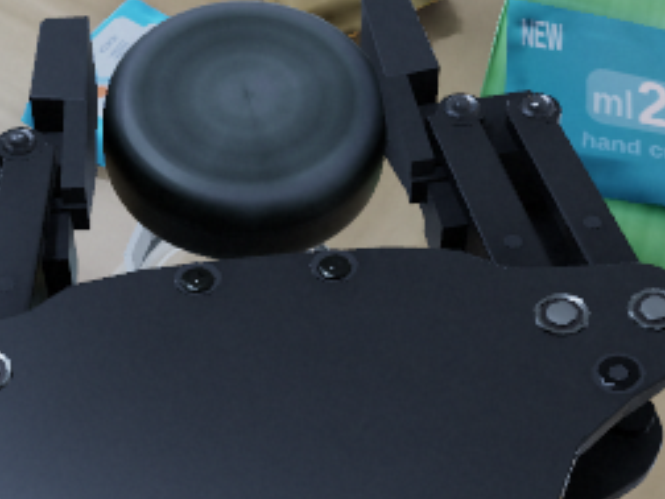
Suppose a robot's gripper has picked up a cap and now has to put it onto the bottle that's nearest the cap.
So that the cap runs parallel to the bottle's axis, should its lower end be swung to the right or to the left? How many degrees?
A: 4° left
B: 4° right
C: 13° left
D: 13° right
B
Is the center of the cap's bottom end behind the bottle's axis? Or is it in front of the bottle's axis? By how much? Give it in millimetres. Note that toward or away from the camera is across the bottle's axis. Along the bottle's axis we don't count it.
in front, 11.8 mm
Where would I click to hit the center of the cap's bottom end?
(244, 146)
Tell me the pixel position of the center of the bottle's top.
(218, 257)
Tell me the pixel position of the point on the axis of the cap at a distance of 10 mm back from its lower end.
(246, 106)
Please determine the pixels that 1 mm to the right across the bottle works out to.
5.3
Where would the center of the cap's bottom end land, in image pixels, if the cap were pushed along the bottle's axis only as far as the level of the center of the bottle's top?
(254, 308)
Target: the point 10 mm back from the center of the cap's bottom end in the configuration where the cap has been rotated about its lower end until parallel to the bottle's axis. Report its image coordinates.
(241, 107)
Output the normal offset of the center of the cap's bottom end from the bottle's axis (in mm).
13.2 mm
